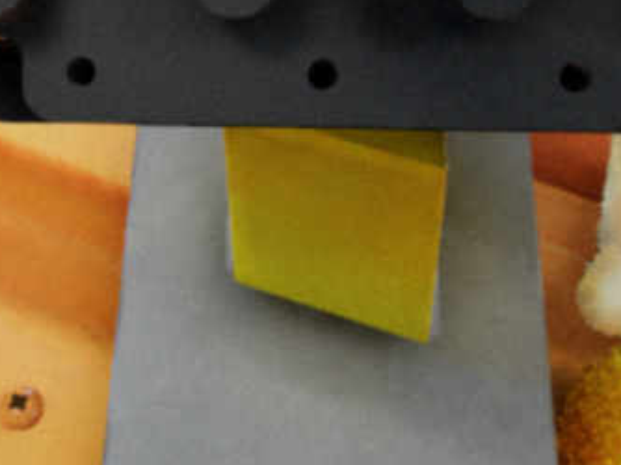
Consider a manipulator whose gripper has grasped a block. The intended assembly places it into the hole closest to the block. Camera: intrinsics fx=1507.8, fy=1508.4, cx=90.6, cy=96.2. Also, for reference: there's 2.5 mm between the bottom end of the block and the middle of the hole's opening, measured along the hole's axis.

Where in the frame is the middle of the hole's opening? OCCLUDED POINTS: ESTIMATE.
(331, 181)
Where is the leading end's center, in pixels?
(330, 201)
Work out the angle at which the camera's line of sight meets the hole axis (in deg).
34
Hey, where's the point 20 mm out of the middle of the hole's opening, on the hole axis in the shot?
(334, 102)
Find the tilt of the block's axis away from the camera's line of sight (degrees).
36
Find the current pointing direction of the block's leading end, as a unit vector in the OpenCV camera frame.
[0.11, 0.64, 0.76]
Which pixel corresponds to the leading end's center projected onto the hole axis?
(331, 171)
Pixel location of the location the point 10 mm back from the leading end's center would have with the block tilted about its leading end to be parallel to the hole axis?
(331, 163)
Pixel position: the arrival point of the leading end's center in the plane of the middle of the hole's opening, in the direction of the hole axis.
(329, 210)
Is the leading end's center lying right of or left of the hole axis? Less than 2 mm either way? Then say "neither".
neither
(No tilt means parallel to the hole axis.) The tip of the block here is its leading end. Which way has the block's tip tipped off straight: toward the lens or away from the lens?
Toward the lens, by 3°.
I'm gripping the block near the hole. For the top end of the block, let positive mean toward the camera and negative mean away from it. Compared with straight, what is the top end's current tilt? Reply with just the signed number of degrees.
-3
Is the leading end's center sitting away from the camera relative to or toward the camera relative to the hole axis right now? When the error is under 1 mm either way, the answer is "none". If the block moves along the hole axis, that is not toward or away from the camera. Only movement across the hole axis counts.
Toward
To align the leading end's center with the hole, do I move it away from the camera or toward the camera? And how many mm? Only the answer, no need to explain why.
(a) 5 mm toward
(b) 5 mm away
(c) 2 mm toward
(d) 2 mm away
b
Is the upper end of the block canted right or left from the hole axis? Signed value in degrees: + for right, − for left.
-1
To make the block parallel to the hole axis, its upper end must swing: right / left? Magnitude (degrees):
1° right
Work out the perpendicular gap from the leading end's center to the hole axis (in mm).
5
